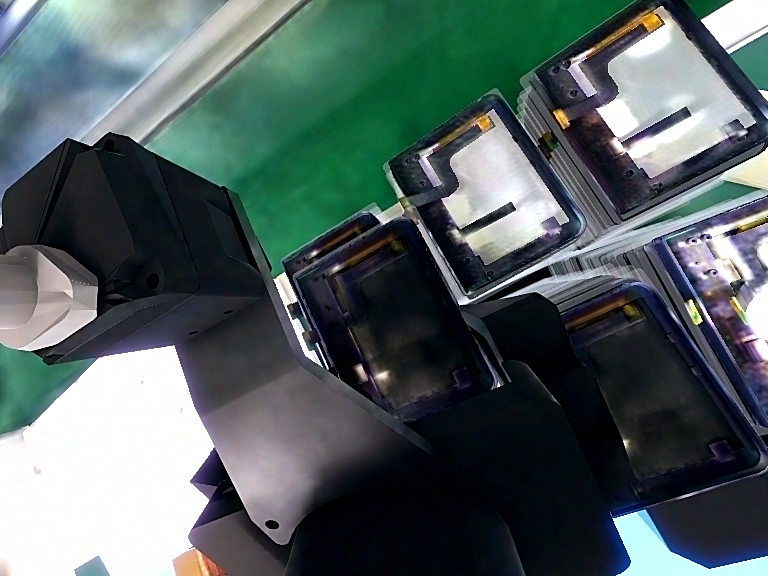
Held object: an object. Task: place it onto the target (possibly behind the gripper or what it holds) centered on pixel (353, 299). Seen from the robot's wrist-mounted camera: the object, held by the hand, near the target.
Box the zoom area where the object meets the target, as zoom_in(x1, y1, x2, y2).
zoom_in(230, 116, 690, 576)
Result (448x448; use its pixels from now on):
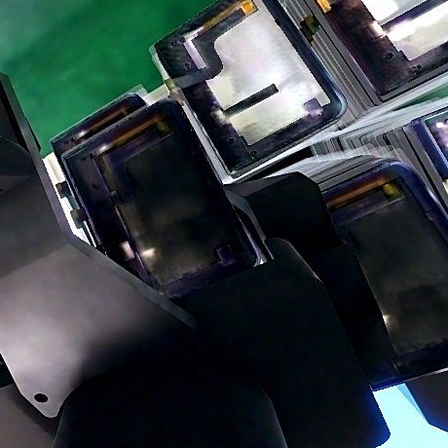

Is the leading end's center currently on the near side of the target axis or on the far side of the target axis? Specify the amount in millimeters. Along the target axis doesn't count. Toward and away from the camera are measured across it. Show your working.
Leading end at (156, 205), target at (120, 179)
Gap along the axis ≈ 26.3 mm
Pushed straight on, it lands at (164, 201)
Its miss has a component of 38.6 px to the near side
Scale that way ≈ 1.2 px/mm
Offset = 38.6 / 1.2 = 32.2 mm
Answer: 32.2 mm to the near side

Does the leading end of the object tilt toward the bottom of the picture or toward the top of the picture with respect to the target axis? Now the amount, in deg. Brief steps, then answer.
Leading end at (156, 205)
10 mm back along its center line: (153, 207)
If it were straight, that would be at (153, 207)
The difference has a component of 0.1 px toward the bottom of the picture
At about 1.58 px/mm, that's 0.1 / 1.58 = 0.1 mm
Its tail end leans asin(0.1 / 10) = 1° that way, so its leading end points toward the top of the picture
Answer: 1° up

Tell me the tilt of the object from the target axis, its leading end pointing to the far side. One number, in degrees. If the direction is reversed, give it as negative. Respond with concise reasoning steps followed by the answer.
If it were straight, the object would be seen about 14° from end-on
It's seen about 14° from end-on
Its tail end leans 14 - 14 = 0°
Answer: 0

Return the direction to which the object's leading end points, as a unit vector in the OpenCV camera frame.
[0.24, 0.03, 0.97]

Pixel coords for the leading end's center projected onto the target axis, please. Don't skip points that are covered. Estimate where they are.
(107, 179)
